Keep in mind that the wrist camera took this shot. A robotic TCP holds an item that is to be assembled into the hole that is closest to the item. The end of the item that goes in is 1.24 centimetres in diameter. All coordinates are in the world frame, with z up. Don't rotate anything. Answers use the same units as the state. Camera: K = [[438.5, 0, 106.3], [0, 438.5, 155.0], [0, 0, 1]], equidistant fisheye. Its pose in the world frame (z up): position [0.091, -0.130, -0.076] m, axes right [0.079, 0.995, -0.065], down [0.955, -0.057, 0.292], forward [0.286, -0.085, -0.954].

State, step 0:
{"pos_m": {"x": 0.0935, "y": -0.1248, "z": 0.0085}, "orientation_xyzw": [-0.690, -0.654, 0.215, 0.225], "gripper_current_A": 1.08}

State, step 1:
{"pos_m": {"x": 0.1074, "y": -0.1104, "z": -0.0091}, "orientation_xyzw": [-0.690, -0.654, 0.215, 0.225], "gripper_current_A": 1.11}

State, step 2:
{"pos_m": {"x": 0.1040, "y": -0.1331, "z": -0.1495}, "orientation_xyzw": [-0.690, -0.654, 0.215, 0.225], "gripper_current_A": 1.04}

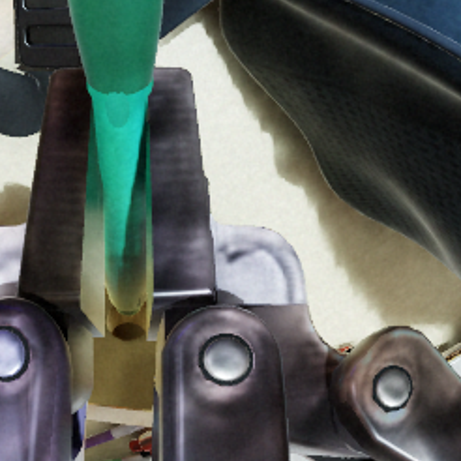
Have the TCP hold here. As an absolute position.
{"x": 0.1040, "y": -0.1331, "z": -0.1495}
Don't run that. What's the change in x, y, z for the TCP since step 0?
{"x": 0.0105, "y": -0.0083, "z": -0.1580}
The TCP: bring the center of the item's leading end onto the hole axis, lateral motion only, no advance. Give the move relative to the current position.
{"x": 0.0020, "y": -0.0001, "z": 0.0031}
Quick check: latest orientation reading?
[-0.690, -0.654, 0.215, 0.225]
